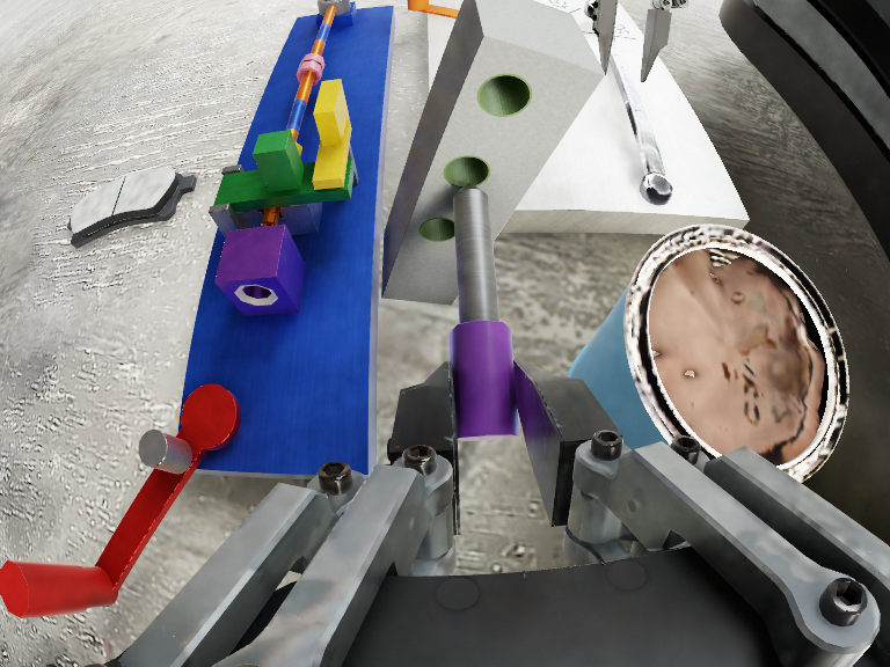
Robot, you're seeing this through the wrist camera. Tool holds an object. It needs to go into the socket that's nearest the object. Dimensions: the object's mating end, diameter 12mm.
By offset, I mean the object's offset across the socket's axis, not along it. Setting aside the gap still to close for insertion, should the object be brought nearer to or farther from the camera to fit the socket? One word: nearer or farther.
nearer
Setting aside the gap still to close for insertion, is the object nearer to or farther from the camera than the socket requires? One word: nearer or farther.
farther
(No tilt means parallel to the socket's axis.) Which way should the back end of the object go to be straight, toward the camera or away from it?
Toward the camera, by 6.1°.
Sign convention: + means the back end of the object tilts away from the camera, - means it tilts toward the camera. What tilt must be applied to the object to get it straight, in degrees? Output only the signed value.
-6.1
